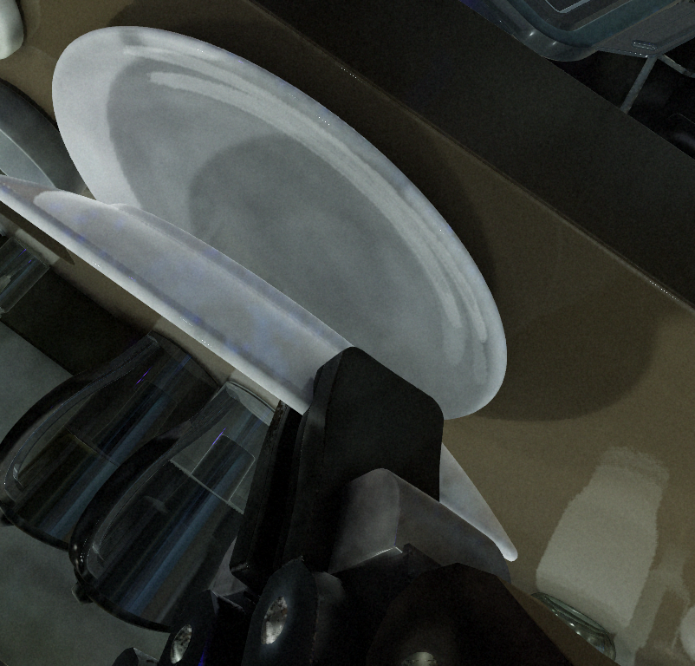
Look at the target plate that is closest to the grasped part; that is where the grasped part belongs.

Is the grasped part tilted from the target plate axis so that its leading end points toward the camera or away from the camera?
toward

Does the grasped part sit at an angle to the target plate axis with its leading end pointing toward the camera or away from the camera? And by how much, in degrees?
toward, 11°

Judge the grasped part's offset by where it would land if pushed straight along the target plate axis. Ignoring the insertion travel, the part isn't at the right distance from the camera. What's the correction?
Move it farther from the camera.
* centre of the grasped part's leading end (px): [269, 323]
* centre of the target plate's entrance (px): [251, 277]
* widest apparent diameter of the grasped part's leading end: 396 px
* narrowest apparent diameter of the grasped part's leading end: 50 px
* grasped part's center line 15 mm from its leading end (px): [245, 356]
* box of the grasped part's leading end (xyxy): [113, 200, 439, 433]
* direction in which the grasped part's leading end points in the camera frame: [0.58, -0.81, 0.08]
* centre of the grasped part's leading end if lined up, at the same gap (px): [227, 308]
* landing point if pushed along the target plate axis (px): [294, 289]
